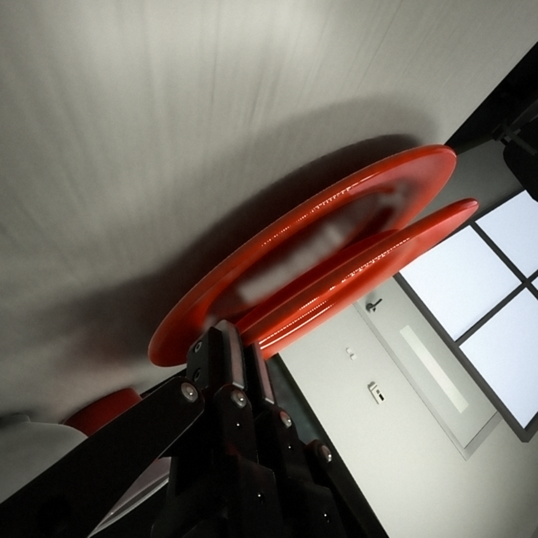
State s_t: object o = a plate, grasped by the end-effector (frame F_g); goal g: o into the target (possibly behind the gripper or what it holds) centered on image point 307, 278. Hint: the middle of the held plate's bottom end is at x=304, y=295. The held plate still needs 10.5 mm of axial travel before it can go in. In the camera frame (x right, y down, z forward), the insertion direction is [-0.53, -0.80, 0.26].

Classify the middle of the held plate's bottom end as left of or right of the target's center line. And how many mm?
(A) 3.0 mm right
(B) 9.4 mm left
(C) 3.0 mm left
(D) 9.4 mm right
B
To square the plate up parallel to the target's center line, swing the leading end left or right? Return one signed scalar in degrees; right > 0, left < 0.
0
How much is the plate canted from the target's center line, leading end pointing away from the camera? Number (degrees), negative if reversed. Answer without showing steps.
0
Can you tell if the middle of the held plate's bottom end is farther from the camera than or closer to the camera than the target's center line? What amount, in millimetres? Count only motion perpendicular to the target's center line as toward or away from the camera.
Hard to tell from this view: somewhere between 12.0 mm closer and 8.0 mm farther. I'd look again from closer, or from another side.
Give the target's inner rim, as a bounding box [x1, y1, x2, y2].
[160, 158, 448, 362]
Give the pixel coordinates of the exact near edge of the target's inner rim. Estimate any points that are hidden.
x=283, y=234
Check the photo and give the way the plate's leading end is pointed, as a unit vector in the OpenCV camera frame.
[-0.53, -0.81, 0.26]
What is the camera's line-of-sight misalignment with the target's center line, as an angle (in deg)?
80
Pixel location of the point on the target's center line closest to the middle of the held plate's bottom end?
x=314, y=289
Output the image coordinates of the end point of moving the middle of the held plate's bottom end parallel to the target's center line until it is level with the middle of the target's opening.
x=297, y=285
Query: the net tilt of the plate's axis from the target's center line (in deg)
0
